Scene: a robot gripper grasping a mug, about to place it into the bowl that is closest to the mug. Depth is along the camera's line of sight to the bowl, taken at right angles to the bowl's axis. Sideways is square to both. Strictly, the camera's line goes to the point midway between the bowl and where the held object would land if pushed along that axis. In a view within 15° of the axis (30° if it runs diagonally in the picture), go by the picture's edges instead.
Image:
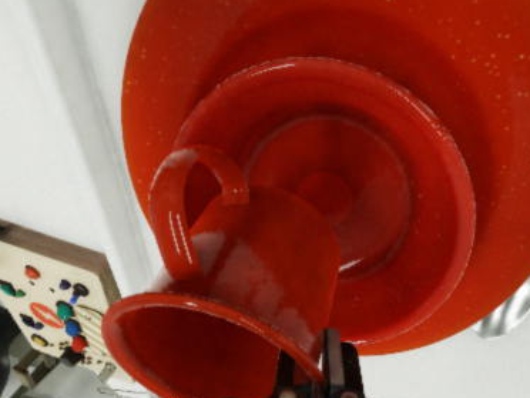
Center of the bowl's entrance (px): (305, 247)
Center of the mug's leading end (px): (269, 251)
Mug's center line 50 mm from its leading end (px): (239, 319)
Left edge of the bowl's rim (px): (173, 174)
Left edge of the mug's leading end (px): (203, 219)
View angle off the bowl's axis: 35°
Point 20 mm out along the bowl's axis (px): (295, 268)
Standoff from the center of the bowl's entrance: 5.9 mm
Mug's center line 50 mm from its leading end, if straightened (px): (234, 312)
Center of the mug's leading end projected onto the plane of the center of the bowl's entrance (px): (273, 245)
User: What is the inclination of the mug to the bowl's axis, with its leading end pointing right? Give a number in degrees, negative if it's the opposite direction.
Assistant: -4
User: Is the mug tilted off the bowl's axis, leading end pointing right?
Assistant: No
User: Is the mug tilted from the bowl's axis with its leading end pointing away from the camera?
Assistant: No
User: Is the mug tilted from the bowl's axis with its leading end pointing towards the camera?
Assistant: Yes
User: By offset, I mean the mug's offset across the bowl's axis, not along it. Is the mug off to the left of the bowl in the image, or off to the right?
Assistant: It's off to the left.
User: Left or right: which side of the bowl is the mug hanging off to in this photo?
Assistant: left
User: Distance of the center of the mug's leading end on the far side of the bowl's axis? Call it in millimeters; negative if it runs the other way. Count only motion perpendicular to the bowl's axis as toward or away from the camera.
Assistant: +9.6
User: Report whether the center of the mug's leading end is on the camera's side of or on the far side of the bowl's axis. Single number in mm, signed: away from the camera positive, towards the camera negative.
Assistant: +9.6
